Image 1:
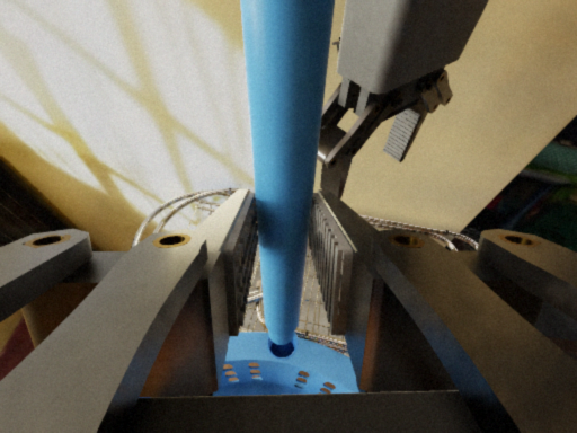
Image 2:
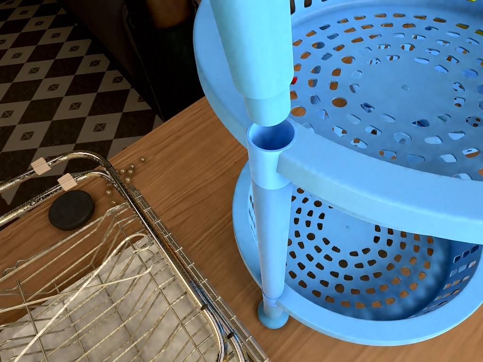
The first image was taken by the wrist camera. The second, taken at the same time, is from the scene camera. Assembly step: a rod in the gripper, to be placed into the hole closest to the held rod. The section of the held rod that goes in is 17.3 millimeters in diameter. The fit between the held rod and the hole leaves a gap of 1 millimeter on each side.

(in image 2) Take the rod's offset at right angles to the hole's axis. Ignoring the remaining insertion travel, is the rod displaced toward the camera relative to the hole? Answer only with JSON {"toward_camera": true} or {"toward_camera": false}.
{"toward_camera": true}
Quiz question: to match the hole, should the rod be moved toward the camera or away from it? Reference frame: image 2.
Away from it
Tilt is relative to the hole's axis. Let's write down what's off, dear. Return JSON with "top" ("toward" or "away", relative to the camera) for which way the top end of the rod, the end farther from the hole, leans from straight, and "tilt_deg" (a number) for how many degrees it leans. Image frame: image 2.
{"top": "toward", "tilt_deg": 7}
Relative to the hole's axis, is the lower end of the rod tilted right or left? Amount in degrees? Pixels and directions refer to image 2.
right, 6°
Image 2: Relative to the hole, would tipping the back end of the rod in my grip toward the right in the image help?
Yes
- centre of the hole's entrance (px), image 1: [282, 342]
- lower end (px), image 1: [281, 332]
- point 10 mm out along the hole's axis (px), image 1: [282, 338]
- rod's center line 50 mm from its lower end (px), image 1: [282, 291]
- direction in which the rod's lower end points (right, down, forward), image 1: [-0.03, 0.73, 0.68]
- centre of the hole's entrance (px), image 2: [271, 132]
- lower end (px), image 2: [268, 109]
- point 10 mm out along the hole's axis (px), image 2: [271, 116]
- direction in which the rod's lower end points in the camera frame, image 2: [0.18, 0.45, 0.87]
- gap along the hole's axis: 16.2 mm
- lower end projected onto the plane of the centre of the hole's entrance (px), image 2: [269, 137]
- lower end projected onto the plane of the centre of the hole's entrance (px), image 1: [281, 338]
